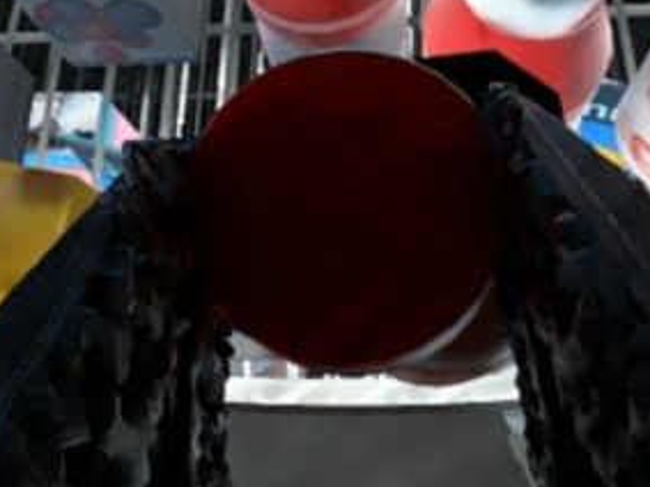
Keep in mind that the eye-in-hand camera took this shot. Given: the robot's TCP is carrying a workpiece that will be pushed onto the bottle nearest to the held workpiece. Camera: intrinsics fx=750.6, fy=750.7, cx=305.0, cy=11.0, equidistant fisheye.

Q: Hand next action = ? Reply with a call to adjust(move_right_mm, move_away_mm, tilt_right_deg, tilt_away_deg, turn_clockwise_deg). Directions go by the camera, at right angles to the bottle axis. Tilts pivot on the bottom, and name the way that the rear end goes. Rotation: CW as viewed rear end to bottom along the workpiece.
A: adjust(12.3, 11.6, 0, 3, 0)
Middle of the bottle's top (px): [468, 141]
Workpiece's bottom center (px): [354, 231]
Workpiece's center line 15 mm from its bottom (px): [343, 201]
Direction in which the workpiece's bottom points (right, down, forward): [0.13, 0.45, 0.89]
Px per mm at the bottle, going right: 8.7
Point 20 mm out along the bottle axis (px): [483, 65]
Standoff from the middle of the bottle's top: 4 mm
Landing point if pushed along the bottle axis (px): [356, 238]
